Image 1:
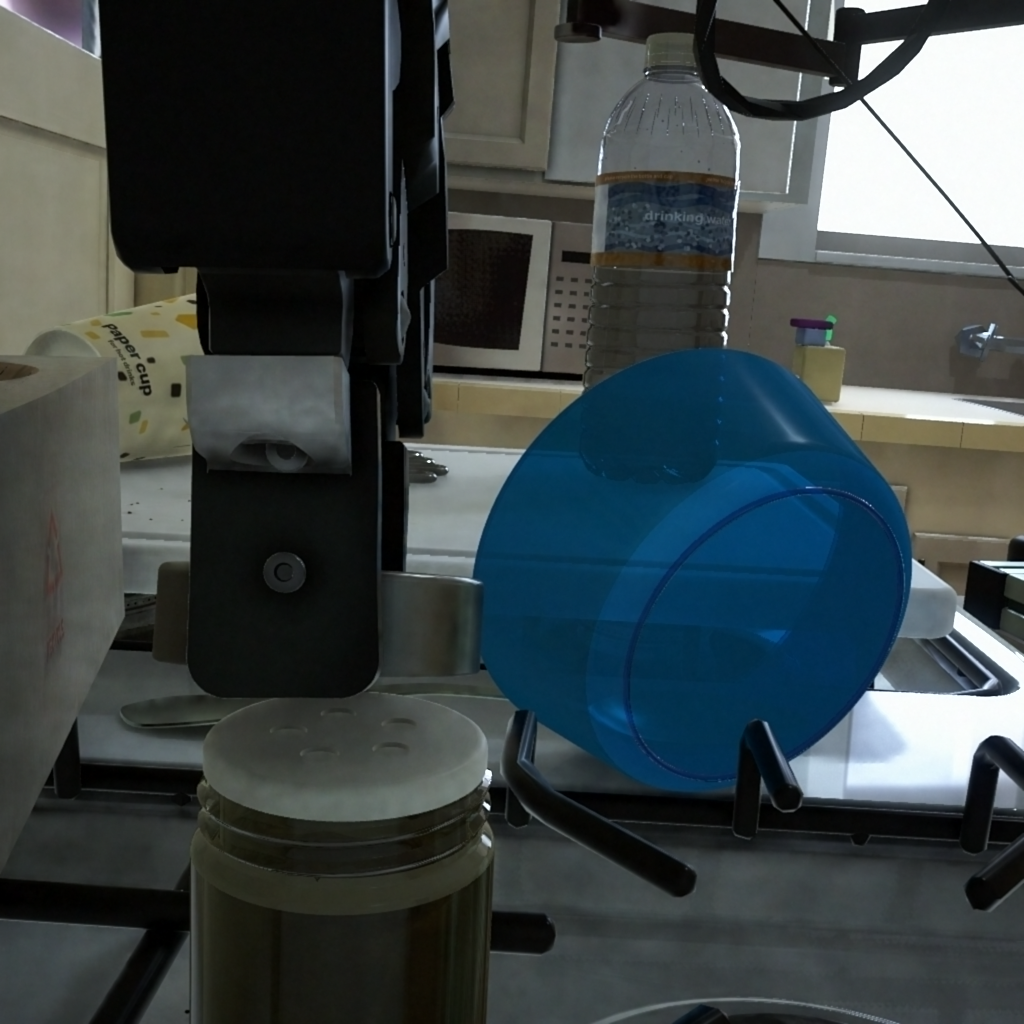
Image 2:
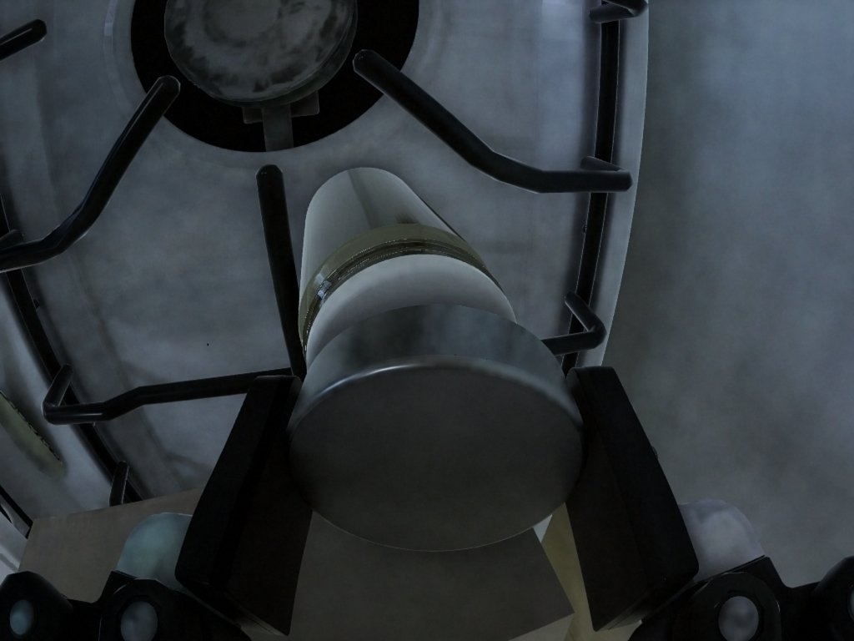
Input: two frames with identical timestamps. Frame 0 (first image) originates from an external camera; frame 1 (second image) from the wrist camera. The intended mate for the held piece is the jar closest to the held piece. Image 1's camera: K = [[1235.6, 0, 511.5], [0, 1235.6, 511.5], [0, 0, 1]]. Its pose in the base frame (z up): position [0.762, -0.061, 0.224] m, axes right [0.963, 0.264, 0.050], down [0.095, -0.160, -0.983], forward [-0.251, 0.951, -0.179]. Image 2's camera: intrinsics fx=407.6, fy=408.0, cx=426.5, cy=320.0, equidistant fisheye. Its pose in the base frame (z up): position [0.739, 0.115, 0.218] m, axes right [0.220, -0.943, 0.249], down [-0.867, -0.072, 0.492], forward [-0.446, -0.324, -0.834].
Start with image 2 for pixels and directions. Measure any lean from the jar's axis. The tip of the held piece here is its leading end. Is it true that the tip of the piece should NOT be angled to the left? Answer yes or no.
no
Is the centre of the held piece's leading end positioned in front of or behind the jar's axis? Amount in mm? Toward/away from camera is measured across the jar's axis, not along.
4.2 mm behind
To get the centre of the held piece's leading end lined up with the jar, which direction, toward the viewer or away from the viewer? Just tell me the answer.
toward
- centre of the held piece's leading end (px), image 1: [318, 666]
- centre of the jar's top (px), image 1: [347, 733]
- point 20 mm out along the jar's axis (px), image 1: [351, 594]
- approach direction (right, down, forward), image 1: [-0.05, 0.98, 0.18]
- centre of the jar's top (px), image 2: [419, 367]
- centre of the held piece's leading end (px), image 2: [435, 421]
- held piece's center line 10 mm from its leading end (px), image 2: [435, 468]
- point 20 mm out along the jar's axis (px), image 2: [452, 449]
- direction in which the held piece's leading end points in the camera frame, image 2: [0.01, -0.51, 0.86]
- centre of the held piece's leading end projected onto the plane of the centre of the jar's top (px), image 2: [421, 385]
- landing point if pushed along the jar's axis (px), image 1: [317, 732]
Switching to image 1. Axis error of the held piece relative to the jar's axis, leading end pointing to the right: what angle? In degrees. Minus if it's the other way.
-2
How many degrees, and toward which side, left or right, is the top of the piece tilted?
2 degrees, right
